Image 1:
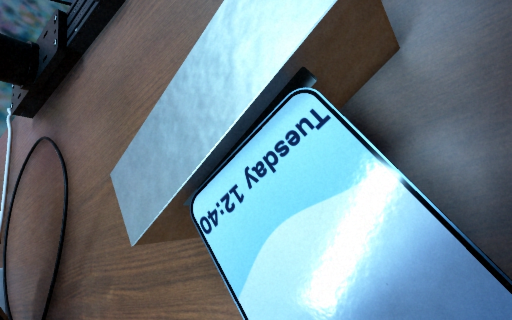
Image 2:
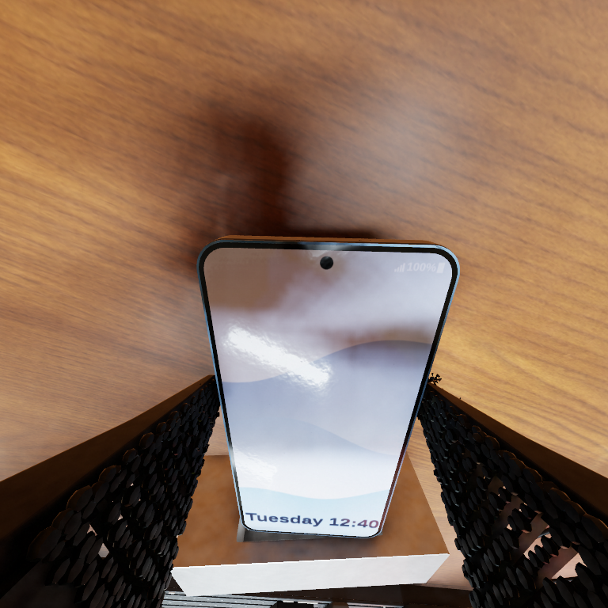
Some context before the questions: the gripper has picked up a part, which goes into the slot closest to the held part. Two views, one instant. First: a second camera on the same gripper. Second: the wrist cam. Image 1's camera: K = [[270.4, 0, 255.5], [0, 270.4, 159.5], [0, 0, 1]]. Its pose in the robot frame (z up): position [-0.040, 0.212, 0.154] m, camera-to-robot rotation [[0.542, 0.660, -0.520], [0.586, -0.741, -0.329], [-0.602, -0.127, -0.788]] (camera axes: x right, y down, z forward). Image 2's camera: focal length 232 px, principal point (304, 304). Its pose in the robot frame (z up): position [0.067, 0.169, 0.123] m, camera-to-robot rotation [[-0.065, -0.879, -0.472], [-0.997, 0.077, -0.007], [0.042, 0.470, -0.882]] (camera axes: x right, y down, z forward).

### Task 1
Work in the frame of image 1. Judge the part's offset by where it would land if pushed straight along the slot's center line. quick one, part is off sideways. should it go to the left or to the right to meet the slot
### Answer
to the right

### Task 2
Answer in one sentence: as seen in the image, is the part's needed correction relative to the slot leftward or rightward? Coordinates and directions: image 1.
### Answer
Its needed correction is rightward.

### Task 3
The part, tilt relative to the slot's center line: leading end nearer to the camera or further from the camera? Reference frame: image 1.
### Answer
Nearer

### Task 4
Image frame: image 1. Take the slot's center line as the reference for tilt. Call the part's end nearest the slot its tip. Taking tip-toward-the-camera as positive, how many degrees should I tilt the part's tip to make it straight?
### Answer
-3 degrees

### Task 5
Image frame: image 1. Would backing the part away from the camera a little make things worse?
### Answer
No

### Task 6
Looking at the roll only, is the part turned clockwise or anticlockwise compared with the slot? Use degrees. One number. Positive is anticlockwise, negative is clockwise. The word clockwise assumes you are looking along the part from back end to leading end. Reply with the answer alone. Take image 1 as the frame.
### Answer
-5

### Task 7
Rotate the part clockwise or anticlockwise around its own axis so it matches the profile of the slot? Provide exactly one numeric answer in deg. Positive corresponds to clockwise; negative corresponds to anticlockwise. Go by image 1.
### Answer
-5
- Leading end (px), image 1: (242, 148)
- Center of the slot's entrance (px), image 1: (244, 147)
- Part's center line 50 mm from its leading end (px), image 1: (316, 250)
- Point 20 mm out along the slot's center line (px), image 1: (268, 182)
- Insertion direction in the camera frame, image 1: [-0.49, -0.72, 0.49]
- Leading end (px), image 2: (310, 526)
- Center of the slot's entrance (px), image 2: (309, 523)
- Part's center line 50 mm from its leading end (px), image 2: (313, 471)
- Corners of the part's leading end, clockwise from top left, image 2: (253, 514), (367, 520), (371, 539), (249, 531)
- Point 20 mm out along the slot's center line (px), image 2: (311, 506)
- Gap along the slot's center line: 1 mm
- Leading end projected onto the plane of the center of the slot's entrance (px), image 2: (310, 526)
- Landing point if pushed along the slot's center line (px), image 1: (242, 146)
